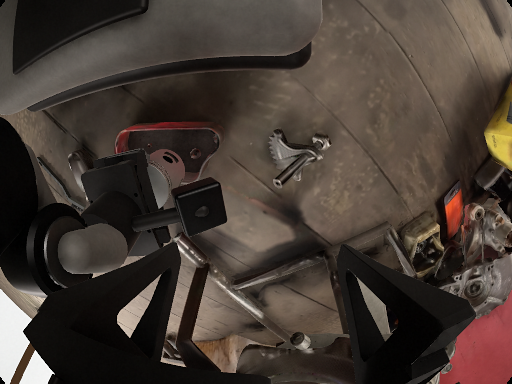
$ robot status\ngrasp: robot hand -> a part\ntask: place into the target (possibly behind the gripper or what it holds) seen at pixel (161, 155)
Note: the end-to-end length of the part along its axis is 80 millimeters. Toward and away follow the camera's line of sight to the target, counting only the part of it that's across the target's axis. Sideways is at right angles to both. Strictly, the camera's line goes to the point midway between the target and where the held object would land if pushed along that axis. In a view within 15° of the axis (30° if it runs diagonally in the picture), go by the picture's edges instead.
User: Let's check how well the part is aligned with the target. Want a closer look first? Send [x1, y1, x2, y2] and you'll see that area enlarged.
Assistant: [60, 60, 290, 290]
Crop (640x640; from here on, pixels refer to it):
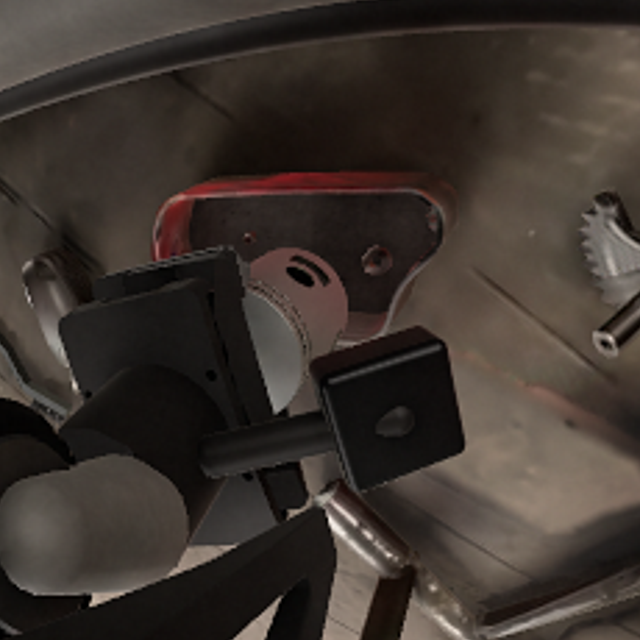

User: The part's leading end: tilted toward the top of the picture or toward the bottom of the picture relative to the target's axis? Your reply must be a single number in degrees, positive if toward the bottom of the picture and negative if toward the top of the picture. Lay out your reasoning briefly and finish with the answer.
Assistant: Leading end at (293, 305)
50 mm back along its center line: (257, 337)
If it were straight, that would be at (256, 342)
The difference has a component of 3.2 px toward the top of the picture
At about 1.99 px/mm, that's 3.2 / 1.99 = 1.6 mm
Its tail end leans asin(1.6 / 50) = 2° that way, so its leading end points toward the bottom of the picture
Answer: +2

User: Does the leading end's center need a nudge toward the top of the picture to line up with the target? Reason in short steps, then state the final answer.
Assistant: Leading end at (293, 305), target at (281, 265)
Gap along the axis ≈ 3.2 mm
Pushed straight in, it lands at (295, 303)
Its miss has a component of 38.0 px toward the bottom of the picture
Scale that way ≈ 1.73 px/mm
Offset = 38.0 / 1.73 = 22.0 mm
Answer: yes

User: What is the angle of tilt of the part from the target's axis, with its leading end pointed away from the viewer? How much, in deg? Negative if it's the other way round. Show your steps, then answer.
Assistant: Leading end at (293, 305)
50 mm back along its center line: (257, 337)
If it were straight, that would be at (256, 342)
The difference has a component of 4.0 px toward the viewer
At about 1.6 px/mm, that's 4.0 / 1.6 = 2.5 mm
Its tail end leans asin(2.5 / 50) = 3° that way, so its leading end points away from the viewer
Answer: +3

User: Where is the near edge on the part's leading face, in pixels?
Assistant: (334, 271)

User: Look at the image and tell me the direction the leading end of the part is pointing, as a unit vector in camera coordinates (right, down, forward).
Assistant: [-0.01, -0.40, 0.91]
